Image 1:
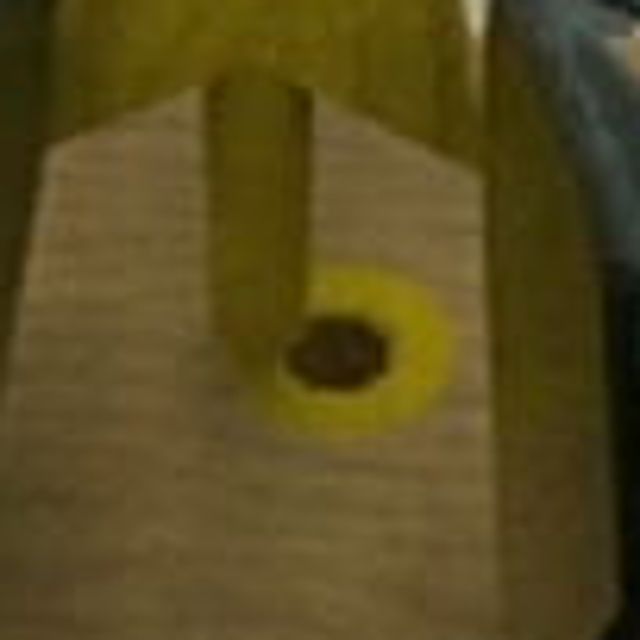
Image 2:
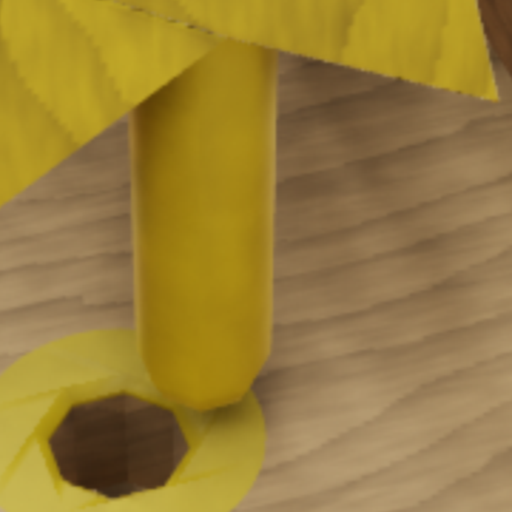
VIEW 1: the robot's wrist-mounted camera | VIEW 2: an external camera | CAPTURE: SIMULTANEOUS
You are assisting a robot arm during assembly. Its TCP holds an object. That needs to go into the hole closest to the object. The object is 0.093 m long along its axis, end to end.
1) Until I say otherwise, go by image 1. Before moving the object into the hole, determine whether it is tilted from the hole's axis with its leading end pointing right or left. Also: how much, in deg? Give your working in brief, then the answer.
Leading end at (260, 331)
30 mm back along its center line: (259, 117)
If it were straight, that would be at (258, 119)
The difference has a component of 1.4 px right
At about 11.02 px/mm, that's 1.4 / 11.02 = 0.1 mm
Its top leans asin(0.1 / 30) = 0° that way
Answer: 0 deg
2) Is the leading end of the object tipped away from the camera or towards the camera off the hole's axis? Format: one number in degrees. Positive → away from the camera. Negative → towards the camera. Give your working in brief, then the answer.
Leading end at (260, 331)
30 mm back along its center line: (259, 117)
If it were straight, that would be at (258, 119)
The difference has a component of 2.6 px away from the camera
At about 7.27 px/mm, that's 2.6 / 7.27 = 0.4 mm
Its top leans asin(0.4 / 30) = 1° that way, so its leading end points towards the camera
Answer: -1
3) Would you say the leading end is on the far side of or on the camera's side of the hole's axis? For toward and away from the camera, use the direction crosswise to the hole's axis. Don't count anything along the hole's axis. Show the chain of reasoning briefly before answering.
Image 1: leading end at (260, 331), hole at (336, 347)
Image 2: leading end at (203, 374), hole at (117, 435)
Let g be the gap along the axis, d the offset away from image 1's camera, and s the offset to the right in image 1
s ≈ -7.9 mm
In image 1 it looks 1.3 mm out along the axis: 0.65 g + 0.76 d + 0.03 s = 1.3
In image 2 it looks 4.8 mm out along the axis: 0.65 g - 0.72 d - 0.25 s = 4.8
Solving: g = 3.4 mm, d = -0.9 mm
Answer: camera's side
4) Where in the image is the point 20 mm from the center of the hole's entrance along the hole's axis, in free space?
(341, 215)
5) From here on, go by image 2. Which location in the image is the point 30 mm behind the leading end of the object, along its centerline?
(202, 104)
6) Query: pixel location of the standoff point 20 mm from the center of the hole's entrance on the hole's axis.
(110, 265)
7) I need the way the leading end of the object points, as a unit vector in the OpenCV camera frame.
[0.10, 0.69, 0.72]
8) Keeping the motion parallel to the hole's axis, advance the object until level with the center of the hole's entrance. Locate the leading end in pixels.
(203, 401)
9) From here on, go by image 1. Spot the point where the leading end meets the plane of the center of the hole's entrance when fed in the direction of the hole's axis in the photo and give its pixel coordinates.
(260, 352)
